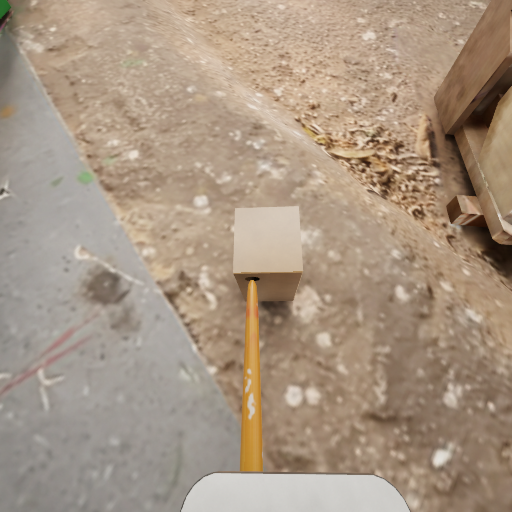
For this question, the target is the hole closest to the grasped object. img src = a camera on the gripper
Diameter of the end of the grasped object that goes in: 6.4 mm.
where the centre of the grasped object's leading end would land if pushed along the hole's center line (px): [252, 274]
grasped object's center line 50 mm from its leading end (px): [251, 381]
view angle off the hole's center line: 73°
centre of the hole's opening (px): [252, 279]
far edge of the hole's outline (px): [252, 281]
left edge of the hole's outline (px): [244, 279]
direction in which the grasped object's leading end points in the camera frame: [0.00, -0.93, 0.37]
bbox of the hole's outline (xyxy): [244, 276, 259, 281]
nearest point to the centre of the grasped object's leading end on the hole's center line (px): [252, 284]
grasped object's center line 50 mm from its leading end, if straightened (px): [252, 381]
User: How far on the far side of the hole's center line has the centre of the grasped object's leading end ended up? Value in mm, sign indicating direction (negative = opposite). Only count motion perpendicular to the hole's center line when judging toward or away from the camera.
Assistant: -8
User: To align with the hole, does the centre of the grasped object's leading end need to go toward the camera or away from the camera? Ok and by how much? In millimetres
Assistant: away, 8 mm
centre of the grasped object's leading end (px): [252, 280]
